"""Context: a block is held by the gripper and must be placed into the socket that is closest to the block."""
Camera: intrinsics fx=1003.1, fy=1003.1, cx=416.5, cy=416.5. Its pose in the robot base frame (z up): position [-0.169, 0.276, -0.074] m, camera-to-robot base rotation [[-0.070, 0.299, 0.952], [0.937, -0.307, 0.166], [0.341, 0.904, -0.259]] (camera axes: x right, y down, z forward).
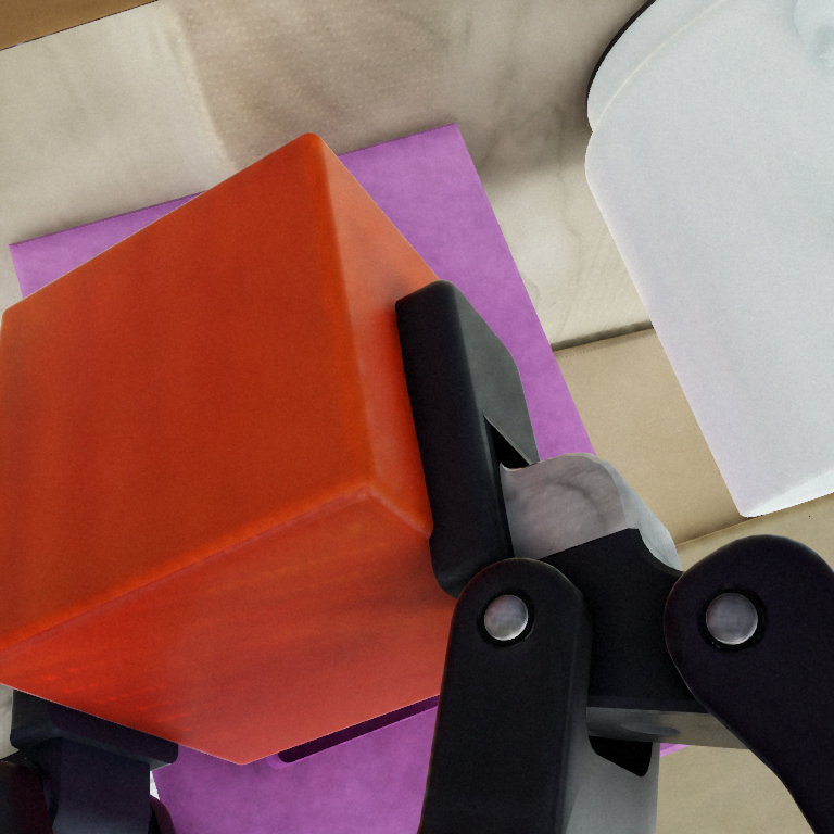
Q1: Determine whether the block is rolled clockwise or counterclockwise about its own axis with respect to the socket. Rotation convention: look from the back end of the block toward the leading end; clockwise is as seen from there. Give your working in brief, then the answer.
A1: Across its leading end, its midline runs from (236, 602) to (531, 479)
Matched to the socket, that would run from (238, 620) to (525, 461)
So it's rolled about 7° clockwise
=> Clockwise

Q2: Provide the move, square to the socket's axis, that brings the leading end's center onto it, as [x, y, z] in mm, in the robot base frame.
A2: [0.0, 1.5, -1.7]

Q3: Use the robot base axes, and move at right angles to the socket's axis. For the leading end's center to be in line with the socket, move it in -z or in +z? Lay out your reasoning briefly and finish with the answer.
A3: Move right ≈ 0.8 mm, along [0.00, 0.94, 0.34]
Move down in the image ≈ -2.1 mm, along [0.00, -0.34, 0.94]
z: 0.8 × 0.34 + -2.1 × 0.94 = -1.7 mm
=> -z

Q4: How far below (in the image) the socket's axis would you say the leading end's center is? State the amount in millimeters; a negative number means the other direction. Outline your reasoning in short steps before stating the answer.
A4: Leading end at (375, 544), socket at (376, 554)
Gap along the axis ≈ 21.1 mm
Pushed straight in, it lands at (371, 566)
Its miss has a component of 12.6 px down in the image
Scale that way ≈ 5.89 px/mm
Offset = 12.6 / 5.89 = 2.1 mm
=> 2.1

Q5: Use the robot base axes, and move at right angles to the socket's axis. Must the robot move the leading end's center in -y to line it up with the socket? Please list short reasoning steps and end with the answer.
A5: Move right ≈ 0.8 mm, along [0.00, 0.94, 0.34]
Move down in the image ≈ -2.1 mm, along [0.00, -0.34, 0.94]
y: 0.8 × 0.94 + -2.1 × -0.34 = 1.5 mm
=> No

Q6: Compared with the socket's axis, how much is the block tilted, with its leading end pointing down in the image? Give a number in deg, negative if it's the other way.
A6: 12

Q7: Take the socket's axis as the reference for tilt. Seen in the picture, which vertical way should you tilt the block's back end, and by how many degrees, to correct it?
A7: Down, 12°
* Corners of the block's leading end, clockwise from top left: (229, 466), (495, 340), (575, 652), (243, 768)
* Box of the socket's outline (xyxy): [174, 363, 583, 772]
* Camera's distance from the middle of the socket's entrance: 17.2 cm
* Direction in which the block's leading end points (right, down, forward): [0.49, 0.45, 0.75]
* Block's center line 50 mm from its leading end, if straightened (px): (391, 457)
